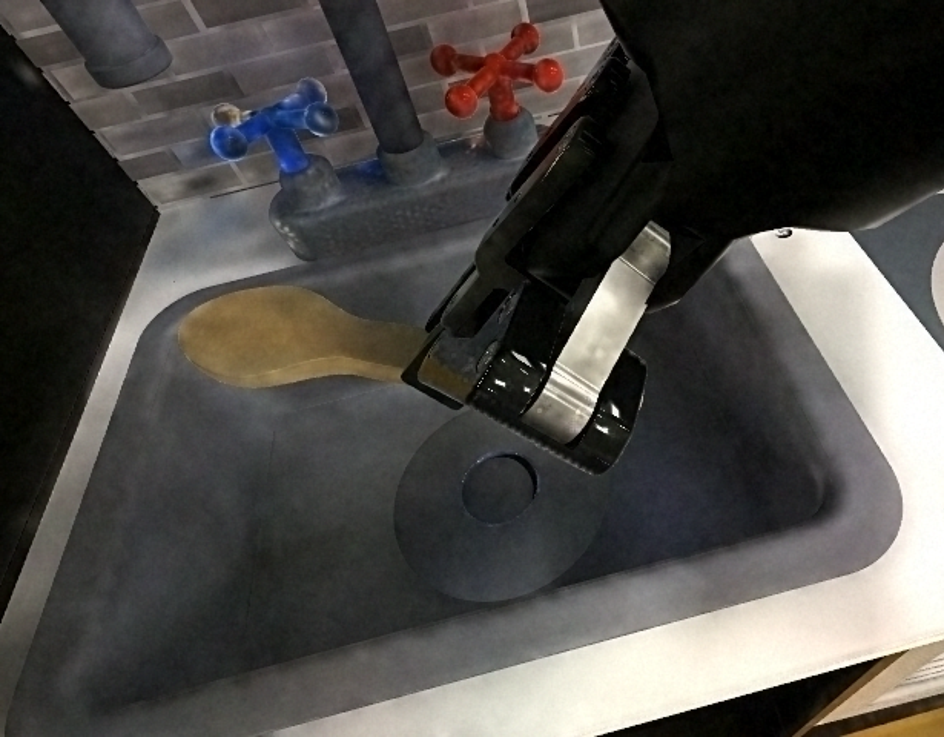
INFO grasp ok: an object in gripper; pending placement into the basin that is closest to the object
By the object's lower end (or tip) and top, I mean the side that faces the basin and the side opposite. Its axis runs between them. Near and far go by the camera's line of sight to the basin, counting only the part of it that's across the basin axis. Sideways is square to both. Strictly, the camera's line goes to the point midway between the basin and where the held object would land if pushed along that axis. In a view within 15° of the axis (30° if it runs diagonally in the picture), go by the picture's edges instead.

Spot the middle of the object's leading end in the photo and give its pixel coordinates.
[402, 369]

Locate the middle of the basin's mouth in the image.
[445, 392]

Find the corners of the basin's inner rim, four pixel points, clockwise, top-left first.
[176, 315], [684, 189], [862, 511], [48, 731]

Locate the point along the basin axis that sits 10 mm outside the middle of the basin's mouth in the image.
[436, 375]

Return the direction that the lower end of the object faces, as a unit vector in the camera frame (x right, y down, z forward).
[0.00, 0.61, 0.79]

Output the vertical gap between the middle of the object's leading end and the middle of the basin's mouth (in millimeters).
14.7 mm

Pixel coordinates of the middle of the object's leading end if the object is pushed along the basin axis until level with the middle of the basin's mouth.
[418, 395]

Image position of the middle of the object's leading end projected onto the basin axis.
[431, 366]

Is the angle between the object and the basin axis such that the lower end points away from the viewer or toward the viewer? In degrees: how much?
Away, 4.1 degrees

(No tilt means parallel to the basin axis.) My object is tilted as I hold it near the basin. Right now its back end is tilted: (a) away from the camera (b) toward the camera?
b

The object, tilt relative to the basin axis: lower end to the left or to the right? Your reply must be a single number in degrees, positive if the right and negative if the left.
-6.4

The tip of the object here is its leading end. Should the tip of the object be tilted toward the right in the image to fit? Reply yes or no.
yes
